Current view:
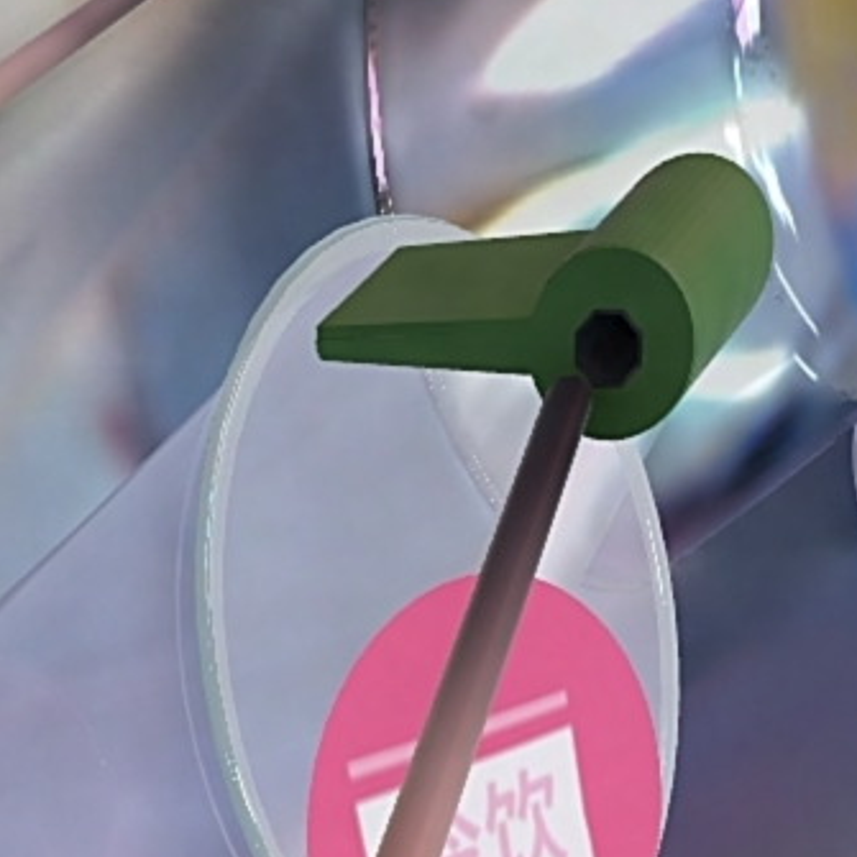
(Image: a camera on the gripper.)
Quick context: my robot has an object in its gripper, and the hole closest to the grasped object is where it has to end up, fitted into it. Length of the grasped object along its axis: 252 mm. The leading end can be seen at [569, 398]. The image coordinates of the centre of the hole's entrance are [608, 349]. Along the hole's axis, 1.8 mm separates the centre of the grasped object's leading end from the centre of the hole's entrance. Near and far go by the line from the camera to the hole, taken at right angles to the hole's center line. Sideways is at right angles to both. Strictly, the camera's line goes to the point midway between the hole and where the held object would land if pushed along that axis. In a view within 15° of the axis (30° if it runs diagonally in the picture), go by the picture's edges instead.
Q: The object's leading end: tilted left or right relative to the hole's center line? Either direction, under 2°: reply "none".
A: Left
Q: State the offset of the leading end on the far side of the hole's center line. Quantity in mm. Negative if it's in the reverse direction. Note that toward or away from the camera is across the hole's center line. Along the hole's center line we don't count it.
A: 5
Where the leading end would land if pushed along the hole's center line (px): [577, 388]
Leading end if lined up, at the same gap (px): [600, 358]
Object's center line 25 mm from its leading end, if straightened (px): [453, 534]
